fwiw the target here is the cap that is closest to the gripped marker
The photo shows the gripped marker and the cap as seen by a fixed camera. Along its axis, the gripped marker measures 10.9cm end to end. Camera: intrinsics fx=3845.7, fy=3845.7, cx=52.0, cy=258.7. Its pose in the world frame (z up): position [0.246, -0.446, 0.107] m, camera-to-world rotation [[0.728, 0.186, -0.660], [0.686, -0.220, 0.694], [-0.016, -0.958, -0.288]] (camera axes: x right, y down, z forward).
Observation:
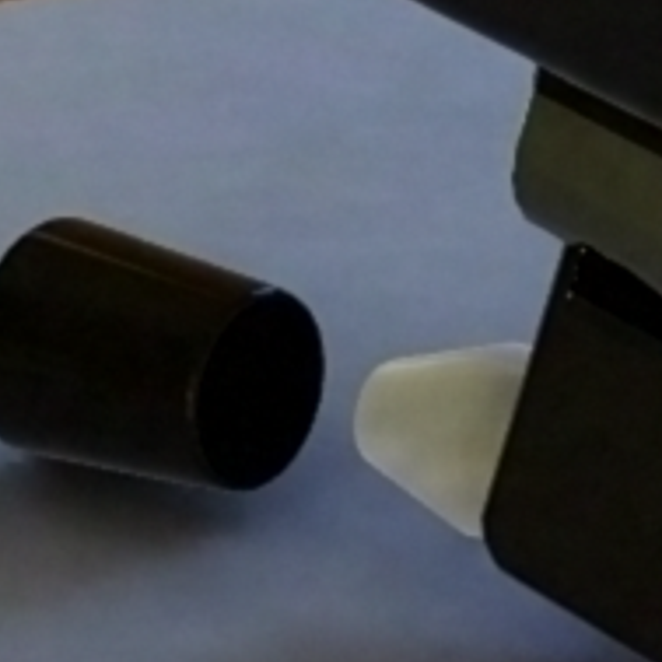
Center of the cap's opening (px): (259, 391)
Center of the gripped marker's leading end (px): (388, 412)
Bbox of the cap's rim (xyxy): [197, 299, 318, 482]
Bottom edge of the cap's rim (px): (234, 482)
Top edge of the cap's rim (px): (284, 300)
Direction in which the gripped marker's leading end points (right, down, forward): [-0.72, -0.17, 0.67]
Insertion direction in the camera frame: [-0.73, -0.19, 0.66]
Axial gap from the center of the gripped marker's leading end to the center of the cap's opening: 16 mm
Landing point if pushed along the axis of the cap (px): (229, 369)
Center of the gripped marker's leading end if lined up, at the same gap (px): (417, 435)
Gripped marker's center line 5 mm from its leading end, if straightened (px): (441, 427)
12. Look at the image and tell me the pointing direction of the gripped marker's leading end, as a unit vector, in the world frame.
[-1.00, 0.01, -0.02]
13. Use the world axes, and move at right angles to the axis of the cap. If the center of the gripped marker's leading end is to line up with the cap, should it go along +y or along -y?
+y
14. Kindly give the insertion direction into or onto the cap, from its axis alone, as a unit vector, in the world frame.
[-1.00, 0.00, 0.00]
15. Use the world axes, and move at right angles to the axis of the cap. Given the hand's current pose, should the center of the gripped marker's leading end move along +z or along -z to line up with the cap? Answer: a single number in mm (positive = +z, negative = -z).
-3
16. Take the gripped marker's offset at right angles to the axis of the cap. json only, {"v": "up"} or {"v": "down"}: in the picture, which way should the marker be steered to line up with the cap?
{"v": "down"}
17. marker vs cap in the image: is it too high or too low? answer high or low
high
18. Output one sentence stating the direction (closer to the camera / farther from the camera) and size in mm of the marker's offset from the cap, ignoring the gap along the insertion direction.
The marker is 4 mm closer to the camera.
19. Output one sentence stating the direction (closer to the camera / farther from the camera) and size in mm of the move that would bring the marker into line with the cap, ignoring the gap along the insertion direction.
Move it 4 mm farther from the camera.
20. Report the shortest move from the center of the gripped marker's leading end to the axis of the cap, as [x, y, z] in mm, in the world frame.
[0.0, 3.6, -2.8]
